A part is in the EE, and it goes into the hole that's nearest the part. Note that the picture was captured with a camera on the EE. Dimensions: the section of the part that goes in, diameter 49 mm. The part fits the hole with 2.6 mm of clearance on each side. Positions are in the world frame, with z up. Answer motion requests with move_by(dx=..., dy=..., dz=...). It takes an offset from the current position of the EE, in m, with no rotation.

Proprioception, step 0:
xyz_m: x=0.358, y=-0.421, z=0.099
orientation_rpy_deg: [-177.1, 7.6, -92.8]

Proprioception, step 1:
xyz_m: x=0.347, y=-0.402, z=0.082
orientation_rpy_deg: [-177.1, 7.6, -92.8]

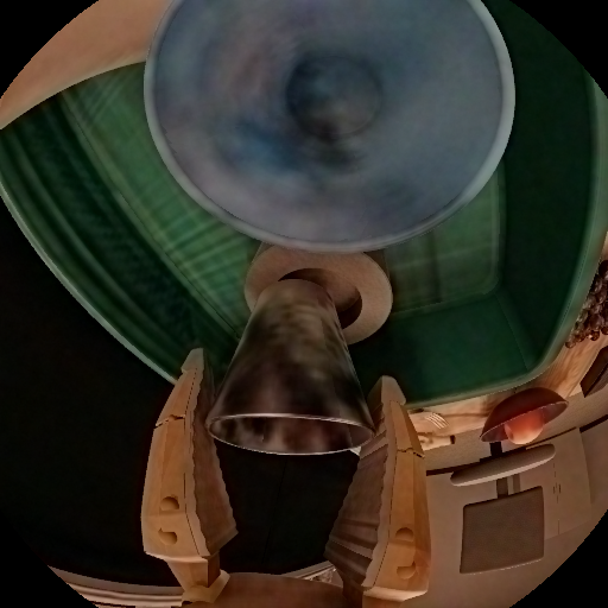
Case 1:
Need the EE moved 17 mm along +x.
move_by(dx=0.017, dy=0.000, dz=0.000)

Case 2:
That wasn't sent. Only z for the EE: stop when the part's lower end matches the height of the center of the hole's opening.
move_by(dx=0.000, dy=0.000, dz=-0.004)

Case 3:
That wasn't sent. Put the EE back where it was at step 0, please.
move_by(dx=0.011, dy=-0.019, dz=0.017)
